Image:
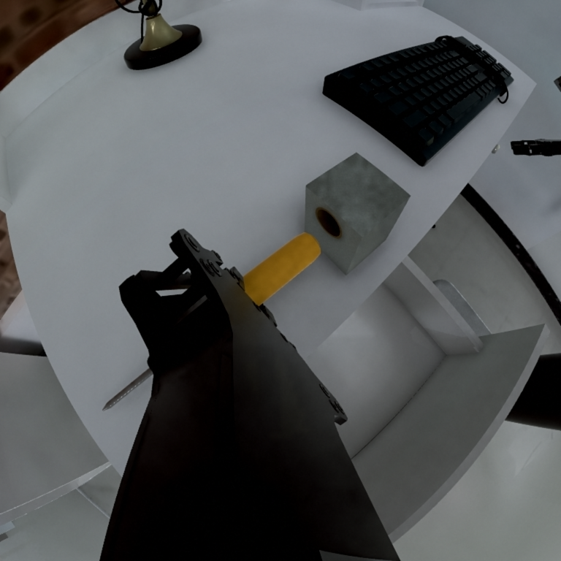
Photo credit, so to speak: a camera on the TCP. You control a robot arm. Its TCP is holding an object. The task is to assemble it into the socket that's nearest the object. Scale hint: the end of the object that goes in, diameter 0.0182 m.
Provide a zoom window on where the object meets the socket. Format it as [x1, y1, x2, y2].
[220, 160, 380, 320]
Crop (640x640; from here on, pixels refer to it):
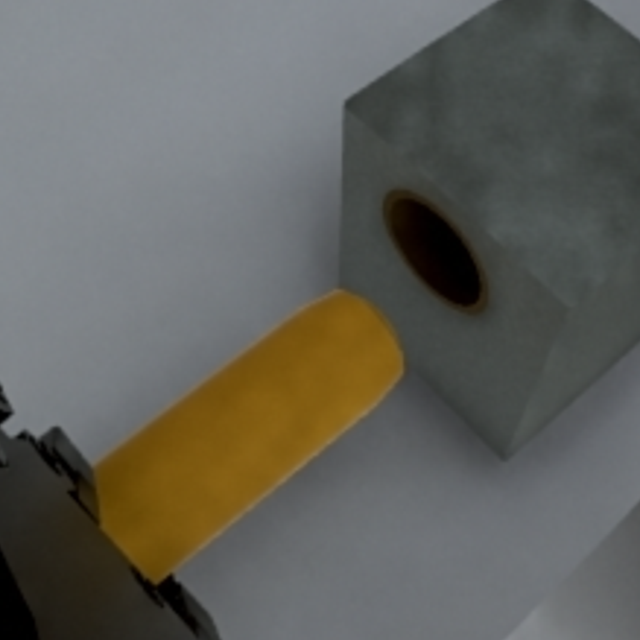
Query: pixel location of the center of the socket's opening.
(434, 252)
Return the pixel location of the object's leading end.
(377, 326)
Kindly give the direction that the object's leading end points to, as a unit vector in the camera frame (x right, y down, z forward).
[0.77, -0.61, 0.16]
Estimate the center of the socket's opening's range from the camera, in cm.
16.9 cm
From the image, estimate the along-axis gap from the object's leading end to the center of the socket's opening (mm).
15 mm
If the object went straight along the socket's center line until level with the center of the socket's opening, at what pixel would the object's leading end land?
(447, 270)
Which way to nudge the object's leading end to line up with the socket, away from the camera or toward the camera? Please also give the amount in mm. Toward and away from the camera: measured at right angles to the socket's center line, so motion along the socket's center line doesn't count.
0 mm
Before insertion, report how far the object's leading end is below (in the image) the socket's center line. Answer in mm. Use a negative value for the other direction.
3
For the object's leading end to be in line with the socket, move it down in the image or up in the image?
Up
